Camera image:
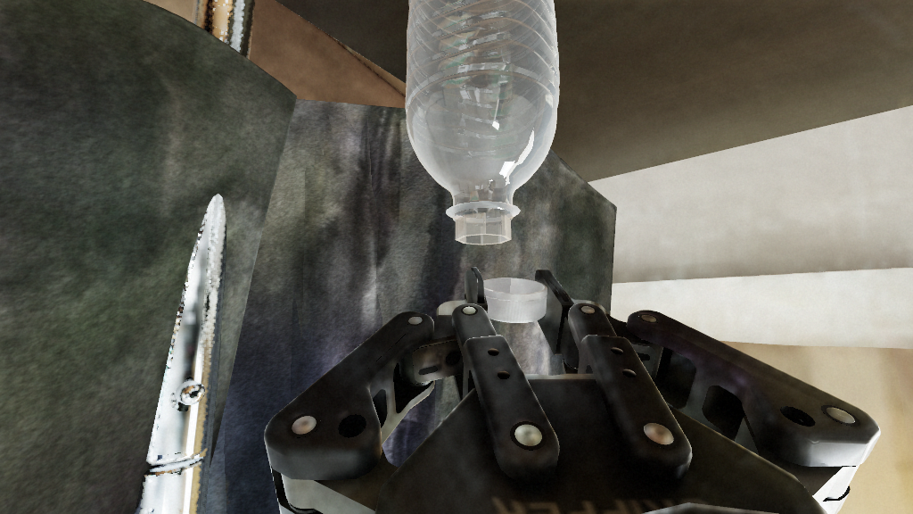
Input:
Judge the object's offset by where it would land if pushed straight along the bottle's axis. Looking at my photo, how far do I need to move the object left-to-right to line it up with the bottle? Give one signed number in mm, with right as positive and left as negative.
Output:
-12.0 mm

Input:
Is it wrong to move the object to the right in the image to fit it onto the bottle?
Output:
Yes

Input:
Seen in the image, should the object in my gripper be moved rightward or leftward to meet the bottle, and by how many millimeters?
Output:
Leftward, 12.0 mm

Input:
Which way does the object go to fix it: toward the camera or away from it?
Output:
Toward the camera, 6.0 mm.

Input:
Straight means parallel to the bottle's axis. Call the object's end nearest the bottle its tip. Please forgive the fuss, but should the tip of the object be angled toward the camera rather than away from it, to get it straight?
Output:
No

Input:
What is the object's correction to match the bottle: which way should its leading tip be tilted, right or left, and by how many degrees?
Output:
Left, 3 degrees

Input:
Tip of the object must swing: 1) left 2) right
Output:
1

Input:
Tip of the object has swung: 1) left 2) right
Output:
2
